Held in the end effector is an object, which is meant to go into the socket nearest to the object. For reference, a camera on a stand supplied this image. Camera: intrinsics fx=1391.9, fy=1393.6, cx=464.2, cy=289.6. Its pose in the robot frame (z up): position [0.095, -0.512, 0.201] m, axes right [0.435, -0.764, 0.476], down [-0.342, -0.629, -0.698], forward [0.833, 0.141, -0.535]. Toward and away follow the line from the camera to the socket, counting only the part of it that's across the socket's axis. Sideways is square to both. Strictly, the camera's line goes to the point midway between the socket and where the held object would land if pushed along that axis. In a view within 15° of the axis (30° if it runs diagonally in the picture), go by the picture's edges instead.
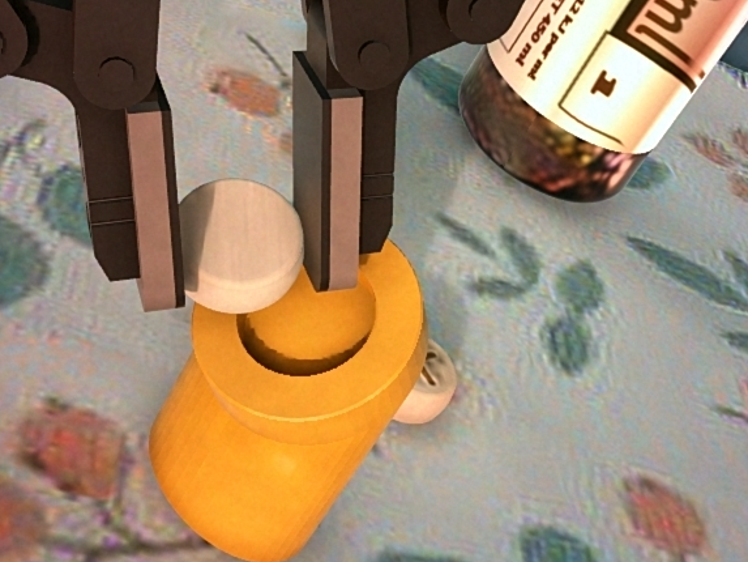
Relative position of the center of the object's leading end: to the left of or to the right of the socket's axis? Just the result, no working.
Left

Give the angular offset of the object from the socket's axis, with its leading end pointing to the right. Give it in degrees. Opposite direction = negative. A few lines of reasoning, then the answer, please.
Leading end at (233, 260)
10 mm back along its center line: (237, 230)
If it were straight, that would be at (221, 231)
The difference has a component of 15.4 px to the right
At about 5.76 px/mm, that's 15.4 / 5.76 = 2.7 mm
Its back end leans asin(2.7 / 10) = 16° that way, so its leading end points to the left
=> -16

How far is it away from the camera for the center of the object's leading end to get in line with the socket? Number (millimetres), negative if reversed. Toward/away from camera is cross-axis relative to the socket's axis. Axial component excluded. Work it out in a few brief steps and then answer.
Leading end at (233, 260), socket at (306, 312)
Gap along the axis ≈ 5.6 mm
Pushed straight in, it lands at (240, 275)
Its miss has a component of 58.1 px further from the camera
Scale that way ≈ 4.67 px/mm
Offset = 58.1 / 4.67 = 12.4 mm
=> -12.4

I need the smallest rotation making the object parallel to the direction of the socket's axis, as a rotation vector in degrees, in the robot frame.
[-10, -11, -5]

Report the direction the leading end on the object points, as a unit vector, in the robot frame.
[0.43, -0.04, -0.90]
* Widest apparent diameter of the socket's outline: 142 px
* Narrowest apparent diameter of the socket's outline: 122 px
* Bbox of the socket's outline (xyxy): [236, 252, 376, 376]
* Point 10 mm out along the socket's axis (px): (296, 285)
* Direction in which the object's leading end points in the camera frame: [-0.21, 0.51, 0.84]
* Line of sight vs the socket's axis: 30°
